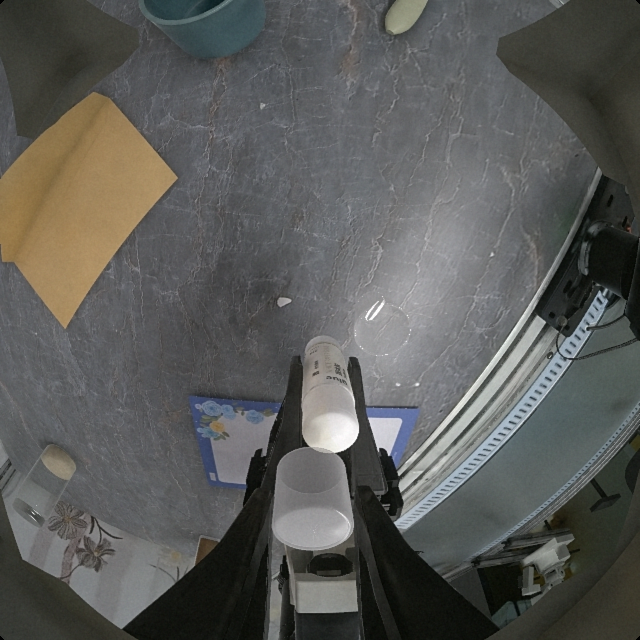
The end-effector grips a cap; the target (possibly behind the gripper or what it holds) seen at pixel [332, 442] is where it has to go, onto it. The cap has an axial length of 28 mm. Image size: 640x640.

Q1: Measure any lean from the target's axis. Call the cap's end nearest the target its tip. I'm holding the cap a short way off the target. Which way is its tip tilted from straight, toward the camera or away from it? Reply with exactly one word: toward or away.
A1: away

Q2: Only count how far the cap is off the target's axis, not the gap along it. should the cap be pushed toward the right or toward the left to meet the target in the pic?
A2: toward the right

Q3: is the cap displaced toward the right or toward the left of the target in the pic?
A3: toward the left

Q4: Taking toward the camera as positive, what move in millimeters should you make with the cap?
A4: 1 mm

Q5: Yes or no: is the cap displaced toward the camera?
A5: No
